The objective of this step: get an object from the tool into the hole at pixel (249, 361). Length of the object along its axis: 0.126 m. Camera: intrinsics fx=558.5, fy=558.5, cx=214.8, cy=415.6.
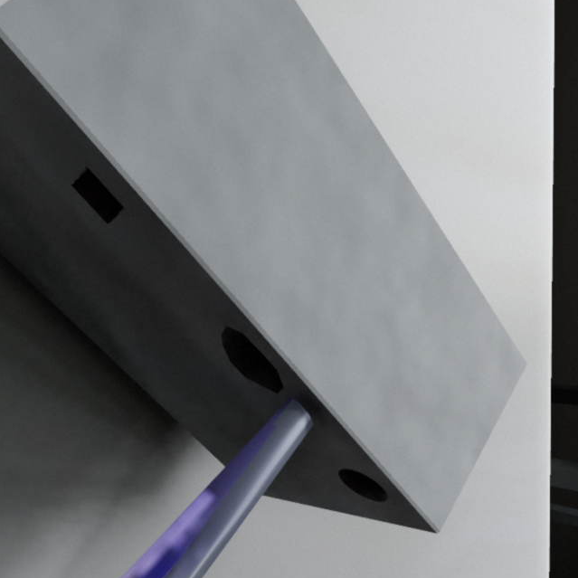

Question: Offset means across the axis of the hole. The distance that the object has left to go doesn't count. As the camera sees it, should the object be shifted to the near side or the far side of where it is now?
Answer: the near side
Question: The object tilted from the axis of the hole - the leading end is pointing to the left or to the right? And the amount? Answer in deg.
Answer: Right, 6°
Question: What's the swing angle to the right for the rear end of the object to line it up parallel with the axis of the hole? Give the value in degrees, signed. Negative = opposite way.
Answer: +6
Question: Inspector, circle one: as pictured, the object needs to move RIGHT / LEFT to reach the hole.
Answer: Left
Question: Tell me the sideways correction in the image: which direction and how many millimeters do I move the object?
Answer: Left, 10 mm
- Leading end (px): [301, 412]
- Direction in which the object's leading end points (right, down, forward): [0.64, -0.70, 0.31]
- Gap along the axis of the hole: 1 mm
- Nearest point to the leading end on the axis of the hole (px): [244, 368]
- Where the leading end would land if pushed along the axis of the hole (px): [306, 405]
